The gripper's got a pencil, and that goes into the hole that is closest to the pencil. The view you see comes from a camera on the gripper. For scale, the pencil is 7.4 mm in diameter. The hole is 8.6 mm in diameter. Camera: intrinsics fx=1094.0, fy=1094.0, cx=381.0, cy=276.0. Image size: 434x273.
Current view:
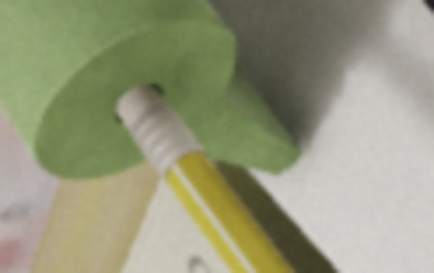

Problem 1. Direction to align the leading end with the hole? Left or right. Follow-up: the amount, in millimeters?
Right, 0.2 mm
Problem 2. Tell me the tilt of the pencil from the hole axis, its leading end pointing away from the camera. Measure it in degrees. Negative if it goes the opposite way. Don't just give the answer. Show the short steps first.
If it were straight, the pencil would be seen about 60° from end-on
It's seen about 54° from end-on
Its rear end leans 60 - 54 = 6° closer to the camera, so its leading end points farther from the camera
=> 6
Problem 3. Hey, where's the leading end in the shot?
[134, 98]
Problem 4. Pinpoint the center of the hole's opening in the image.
[139, 103]
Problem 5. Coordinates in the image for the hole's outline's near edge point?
[130, 91]
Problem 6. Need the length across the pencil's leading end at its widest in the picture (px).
44 px
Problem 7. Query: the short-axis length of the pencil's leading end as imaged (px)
27 px
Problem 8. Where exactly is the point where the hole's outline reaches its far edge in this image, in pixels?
[147, 115]
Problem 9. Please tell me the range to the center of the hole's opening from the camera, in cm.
17.3 cm
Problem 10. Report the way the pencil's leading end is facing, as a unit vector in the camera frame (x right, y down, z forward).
[-0.58, -0.73, 0.36]
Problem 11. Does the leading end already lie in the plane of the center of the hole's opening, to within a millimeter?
Yes
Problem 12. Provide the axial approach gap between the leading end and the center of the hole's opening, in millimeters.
0.3 mm
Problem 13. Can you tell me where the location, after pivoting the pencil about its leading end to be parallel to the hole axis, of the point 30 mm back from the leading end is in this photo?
[244, 251]
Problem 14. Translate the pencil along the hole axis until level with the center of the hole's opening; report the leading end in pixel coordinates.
[133, 97]
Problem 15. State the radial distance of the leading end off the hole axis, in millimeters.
2.6 mm
